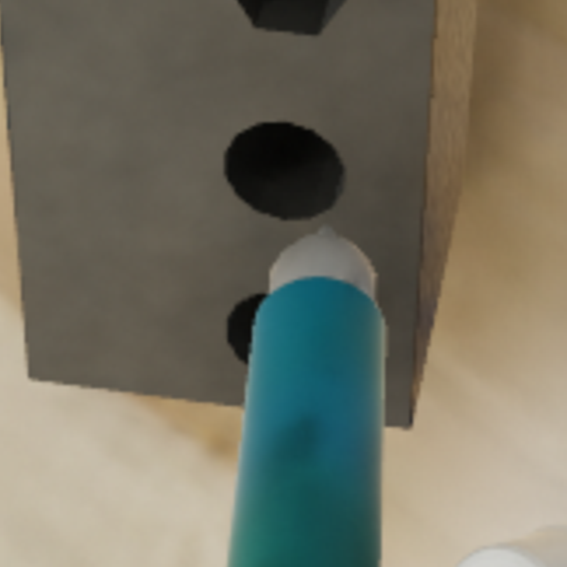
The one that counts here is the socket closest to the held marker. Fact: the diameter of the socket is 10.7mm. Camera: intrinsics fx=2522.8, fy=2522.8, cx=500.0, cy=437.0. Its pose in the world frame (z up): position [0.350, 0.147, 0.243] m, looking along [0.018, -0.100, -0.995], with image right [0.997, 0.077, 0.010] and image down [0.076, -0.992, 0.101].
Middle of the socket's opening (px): (284, 171)
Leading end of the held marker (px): (326, 229)
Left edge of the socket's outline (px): (224, 154)
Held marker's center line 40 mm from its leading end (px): (306, 530)
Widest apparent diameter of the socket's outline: 124 px
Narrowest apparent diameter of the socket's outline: 95 px
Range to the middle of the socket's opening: 21.9 cm
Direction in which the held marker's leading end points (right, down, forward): [-0.02, -0.61, 0.79]
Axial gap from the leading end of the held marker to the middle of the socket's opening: 5.2 mm
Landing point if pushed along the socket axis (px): (336, 192)

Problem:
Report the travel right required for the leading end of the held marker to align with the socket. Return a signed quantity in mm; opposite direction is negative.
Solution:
-4.8

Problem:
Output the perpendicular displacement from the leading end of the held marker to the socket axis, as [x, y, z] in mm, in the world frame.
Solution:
[-4.5, 1.4, 0.7]

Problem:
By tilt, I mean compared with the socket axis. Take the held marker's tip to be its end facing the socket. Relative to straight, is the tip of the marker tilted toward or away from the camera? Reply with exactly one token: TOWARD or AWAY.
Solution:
AWAY

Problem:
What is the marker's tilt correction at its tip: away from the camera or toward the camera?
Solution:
The tip needs 7.5° toward the camera.

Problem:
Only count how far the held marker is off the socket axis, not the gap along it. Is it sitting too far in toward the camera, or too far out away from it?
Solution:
Too far out away from it

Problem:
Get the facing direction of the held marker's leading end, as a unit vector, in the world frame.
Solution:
[-0.05, 0.52, -0.85]

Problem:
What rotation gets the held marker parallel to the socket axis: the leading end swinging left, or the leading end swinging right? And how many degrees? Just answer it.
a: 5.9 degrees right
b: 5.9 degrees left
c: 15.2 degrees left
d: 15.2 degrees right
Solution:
a

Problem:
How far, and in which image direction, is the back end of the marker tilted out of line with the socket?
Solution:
5.9° to the right

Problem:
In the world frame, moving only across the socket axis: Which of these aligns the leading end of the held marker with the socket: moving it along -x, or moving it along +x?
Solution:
-x
